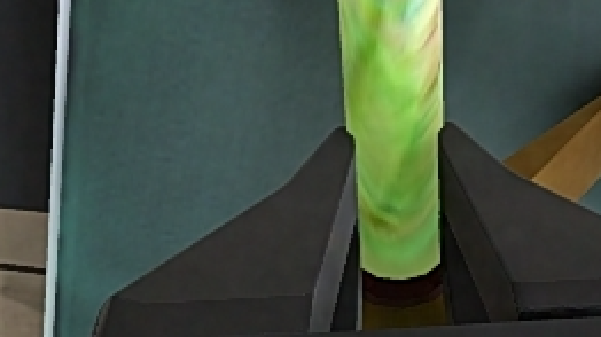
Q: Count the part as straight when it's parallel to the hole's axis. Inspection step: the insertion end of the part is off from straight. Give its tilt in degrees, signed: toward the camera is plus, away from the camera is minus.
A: 5°

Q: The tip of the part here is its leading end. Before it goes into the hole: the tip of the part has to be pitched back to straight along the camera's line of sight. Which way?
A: Away from the lens
